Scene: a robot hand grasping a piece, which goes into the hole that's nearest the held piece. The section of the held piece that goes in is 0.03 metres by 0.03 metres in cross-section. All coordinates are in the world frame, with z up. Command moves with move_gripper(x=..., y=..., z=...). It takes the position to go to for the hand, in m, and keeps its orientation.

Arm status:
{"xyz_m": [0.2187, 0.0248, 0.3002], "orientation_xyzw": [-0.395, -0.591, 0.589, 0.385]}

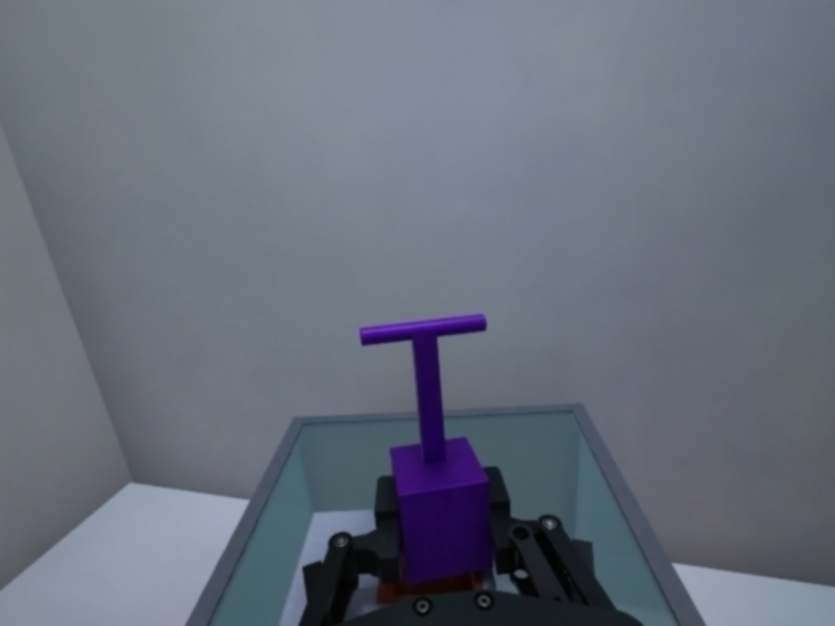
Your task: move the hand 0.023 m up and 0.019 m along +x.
move_gripper(x=0.2377, y=0.0248, z=0.3232)
